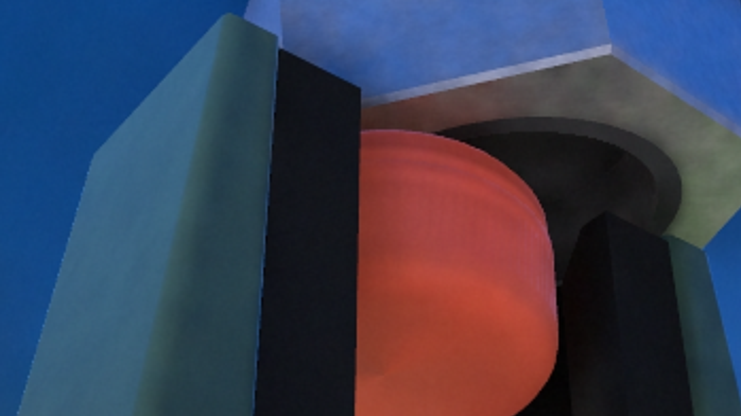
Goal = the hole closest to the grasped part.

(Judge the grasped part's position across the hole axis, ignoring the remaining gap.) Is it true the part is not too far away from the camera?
Yes
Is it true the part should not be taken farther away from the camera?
No
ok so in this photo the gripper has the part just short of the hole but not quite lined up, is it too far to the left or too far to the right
too far to the left
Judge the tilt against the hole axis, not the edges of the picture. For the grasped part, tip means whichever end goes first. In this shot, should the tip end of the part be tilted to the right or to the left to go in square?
It should be tilted to the left.
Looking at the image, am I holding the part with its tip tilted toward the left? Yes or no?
No
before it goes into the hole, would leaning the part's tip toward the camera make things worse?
no
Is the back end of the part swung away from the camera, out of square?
No
